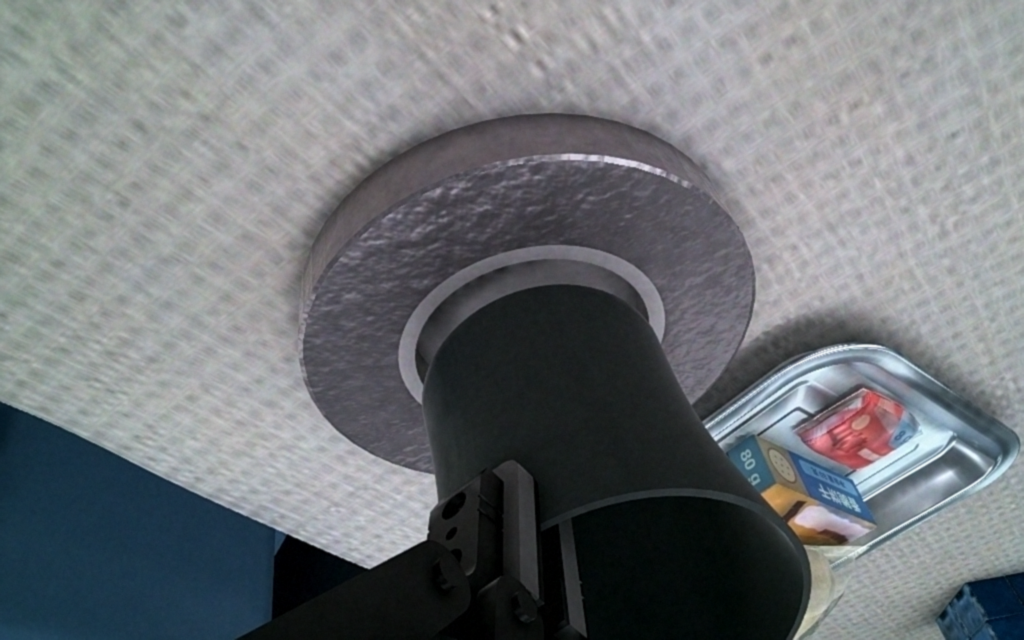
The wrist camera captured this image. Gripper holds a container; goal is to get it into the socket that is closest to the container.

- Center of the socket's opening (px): (533, 349)
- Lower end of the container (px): (544, 389)
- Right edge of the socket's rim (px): (649, 320)
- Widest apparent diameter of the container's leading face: 243 px
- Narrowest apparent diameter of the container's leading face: 191 px
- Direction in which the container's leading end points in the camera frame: [-0.19, -0.51, 0.84]
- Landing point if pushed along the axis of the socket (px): (533, 346)

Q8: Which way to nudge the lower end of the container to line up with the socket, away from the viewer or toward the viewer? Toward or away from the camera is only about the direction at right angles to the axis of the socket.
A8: Away

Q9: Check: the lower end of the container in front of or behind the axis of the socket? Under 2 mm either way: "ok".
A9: ok

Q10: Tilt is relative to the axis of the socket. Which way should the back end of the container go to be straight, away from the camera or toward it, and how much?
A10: Away from the camera, 13 degrees.

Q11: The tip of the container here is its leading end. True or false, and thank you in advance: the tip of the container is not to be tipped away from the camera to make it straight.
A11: True

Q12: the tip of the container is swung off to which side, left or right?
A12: left
